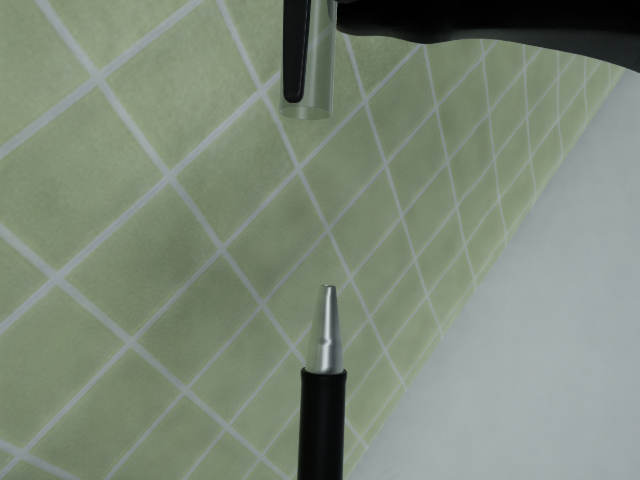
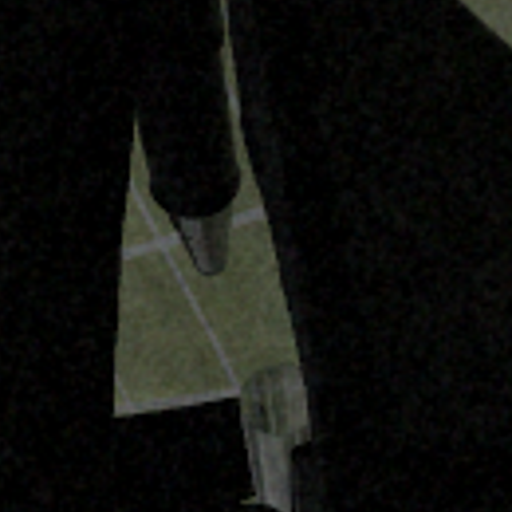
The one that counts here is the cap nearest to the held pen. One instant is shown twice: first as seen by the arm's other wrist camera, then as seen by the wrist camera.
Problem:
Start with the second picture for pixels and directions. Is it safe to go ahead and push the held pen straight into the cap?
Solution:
No. Move the held pen 5.3 mm right and 1.3 mm towards the camera. Then slide it straight in.
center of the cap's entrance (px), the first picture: [305, 113]
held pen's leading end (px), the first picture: [327, 285]
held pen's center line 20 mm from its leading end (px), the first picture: [322, 395]
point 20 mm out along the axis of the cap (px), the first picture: [300, 224]
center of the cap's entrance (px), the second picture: [281, 398]
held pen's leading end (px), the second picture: [211, 264]
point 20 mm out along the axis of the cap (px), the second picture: [271, 319]
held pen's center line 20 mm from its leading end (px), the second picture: [190, 153]
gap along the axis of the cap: 30.9 mm
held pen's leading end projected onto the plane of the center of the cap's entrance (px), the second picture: [234, 395]
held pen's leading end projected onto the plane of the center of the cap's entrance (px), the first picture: [334, 116]
